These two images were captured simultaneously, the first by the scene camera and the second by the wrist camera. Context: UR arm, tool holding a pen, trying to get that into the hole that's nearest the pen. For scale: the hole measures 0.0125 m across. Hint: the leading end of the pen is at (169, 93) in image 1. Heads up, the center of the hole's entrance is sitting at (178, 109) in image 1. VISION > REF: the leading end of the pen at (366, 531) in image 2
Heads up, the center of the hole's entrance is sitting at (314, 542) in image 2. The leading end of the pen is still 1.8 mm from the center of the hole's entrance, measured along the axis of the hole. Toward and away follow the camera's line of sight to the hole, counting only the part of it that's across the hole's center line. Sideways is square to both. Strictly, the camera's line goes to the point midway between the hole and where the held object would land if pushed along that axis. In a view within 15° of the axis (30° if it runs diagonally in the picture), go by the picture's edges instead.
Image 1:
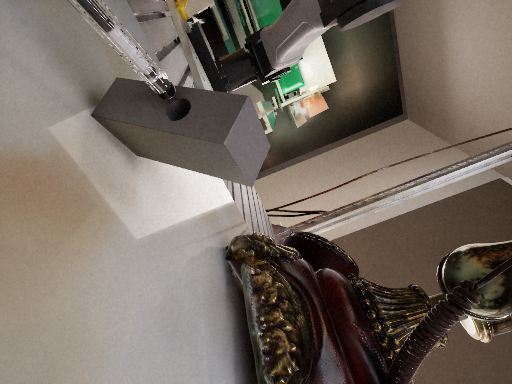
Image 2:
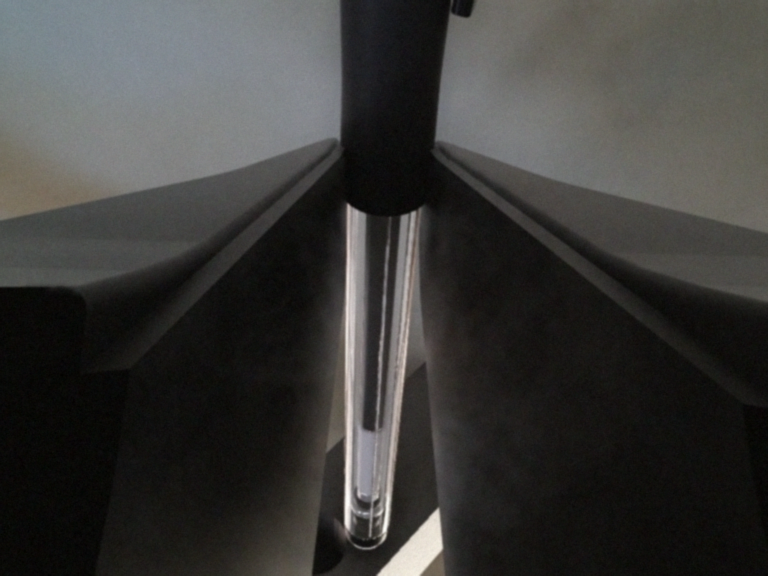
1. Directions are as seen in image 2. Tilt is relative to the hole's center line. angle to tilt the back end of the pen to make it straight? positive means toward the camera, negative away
+5°

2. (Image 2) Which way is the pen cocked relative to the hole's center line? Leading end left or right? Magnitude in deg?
1 deg right

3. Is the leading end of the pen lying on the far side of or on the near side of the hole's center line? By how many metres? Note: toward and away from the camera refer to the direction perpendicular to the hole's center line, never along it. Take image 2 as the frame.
0.002 m to the far side
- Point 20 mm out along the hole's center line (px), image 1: (153, 75)
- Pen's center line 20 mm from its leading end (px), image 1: (139, 61)
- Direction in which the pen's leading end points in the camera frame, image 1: [0.35, 0.38, 0.86]
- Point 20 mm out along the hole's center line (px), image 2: (312, 497)
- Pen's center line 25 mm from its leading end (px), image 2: (370, 460)
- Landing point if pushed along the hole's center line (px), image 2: (365, 535)
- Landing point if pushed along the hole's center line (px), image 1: (171, 96)
